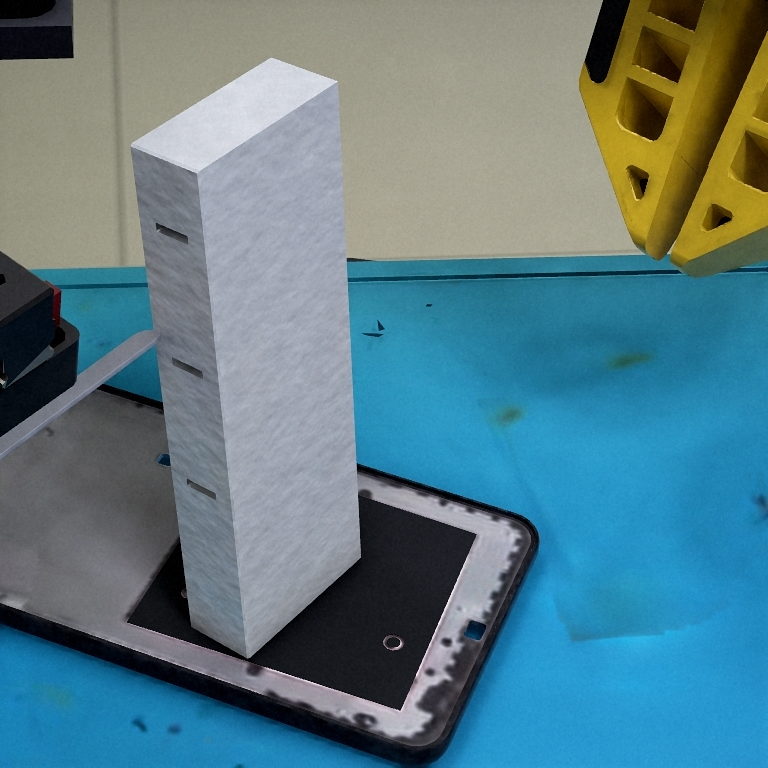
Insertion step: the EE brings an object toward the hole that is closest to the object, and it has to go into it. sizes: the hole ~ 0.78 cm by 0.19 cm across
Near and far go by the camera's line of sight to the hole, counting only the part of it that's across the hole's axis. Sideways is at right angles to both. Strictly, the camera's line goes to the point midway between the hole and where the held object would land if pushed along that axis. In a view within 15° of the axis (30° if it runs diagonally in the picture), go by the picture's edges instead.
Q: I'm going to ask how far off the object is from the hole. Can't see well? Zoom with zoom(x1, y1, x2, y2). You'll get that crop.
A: zoom(10, 240, 230, 460)
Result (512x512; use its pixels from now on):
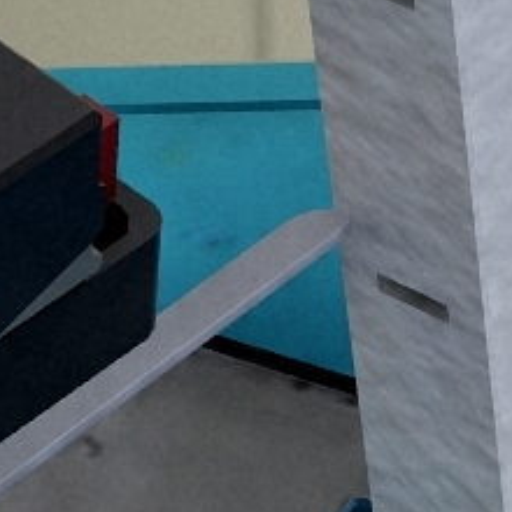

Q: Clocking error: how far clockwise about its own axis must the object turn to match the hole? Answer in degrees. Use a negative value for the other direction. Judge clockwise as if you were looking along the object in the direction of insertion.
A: +17

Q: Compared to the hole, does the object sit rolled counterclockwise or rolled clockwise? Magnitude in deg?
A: counterclockwise, 17 degrees

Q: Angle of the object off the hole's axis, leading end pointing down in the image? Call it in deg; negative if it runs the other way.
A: -1

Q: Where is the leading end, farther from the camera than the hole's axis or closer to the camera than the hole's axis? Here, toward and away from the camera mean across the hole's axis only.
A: farther

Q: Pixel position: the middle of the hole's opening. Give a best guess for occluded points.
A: [413, 298]

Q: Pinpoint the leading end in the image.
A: [337, 213]

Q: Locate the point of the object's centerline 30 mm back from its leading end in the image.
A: [75, 406]

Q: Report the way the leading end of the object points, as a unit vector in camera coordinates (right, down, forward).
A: [0.61, -0.52, 0.61]

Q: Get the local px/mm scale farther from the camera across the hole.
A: 6.8

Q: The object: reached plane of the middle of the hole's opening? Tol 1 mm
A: yes

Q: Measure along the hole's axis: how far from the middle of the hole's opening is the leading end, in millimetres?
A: 0.4 mm

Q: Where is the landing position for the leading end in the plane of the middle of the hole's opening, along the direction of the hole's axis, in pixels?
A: [341, 210]

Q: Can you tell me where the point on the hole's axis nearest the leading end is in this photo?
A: [409, 300]
